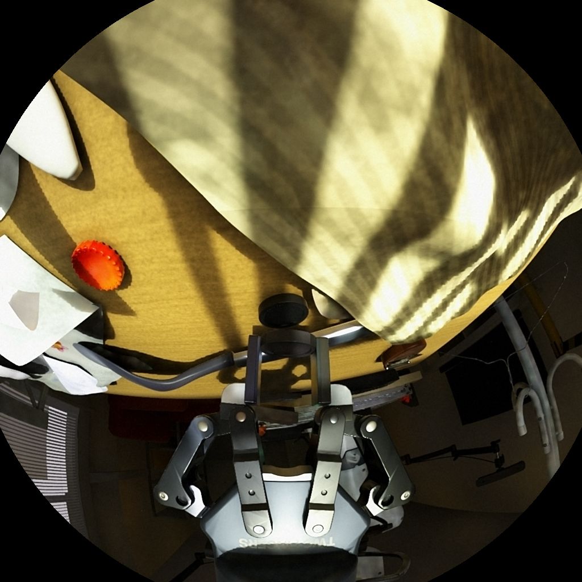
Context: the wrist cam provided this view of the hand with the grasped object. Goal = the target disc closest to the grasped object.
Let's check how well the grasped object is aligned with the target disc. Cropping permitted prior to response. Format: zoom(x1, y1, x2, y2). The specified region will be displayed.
zoom(230, 280, 350, 400)
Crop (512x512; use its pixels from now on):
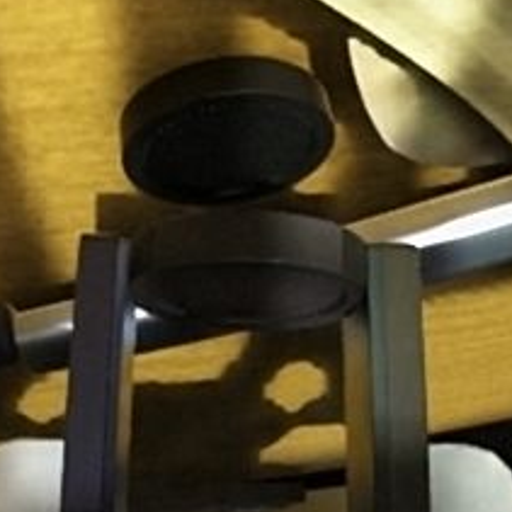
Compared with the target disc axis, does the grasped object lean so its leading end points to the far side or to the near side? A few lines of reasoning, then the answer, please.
If it were straight, the grasped object would be seen about 65° from end-on
It's seen about 71° from end-on
Its tail end leans 71 - 65 = 6° to the far side, so its leading end points to the near side
Answer: near side
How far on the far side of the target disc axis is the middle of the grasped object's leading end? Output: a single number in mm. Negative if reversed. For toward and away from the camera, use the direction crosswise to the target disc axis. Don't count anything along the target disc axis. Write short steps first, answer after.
Leading end at [248, 253], target disc at [229, 155]
Gap along the axis ≈ 19.0 mm
Pushed straight on, it lands at [228, 134]
Its miss has a component of 21.0 px to the near side
Scale that way ≈ 3.58 px/mm
Offset = 21.0 / 3.58 = 5.9 mm
Answer: -5.9
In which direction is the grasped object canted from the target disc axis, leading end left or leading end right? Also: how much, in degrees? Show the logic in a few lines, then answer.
Leading end at [248, 253]
10 mm back along its center line: [247, 326]
If it were straight, that would be at [260, 323]
The difference has a component of 13.7 px left
At about 7.82 px/mm, that's 13.7 / 7.82 = 1.8 mm
Its tail end leans asin(1.8 / 10) = 10° that way, so its leading end points right
Answer: right, 10°
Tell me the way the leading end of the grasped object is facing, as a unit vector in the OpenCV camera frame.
[0.01, -0.85, 0.53]
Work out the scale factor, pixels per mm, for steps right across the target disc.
6.8
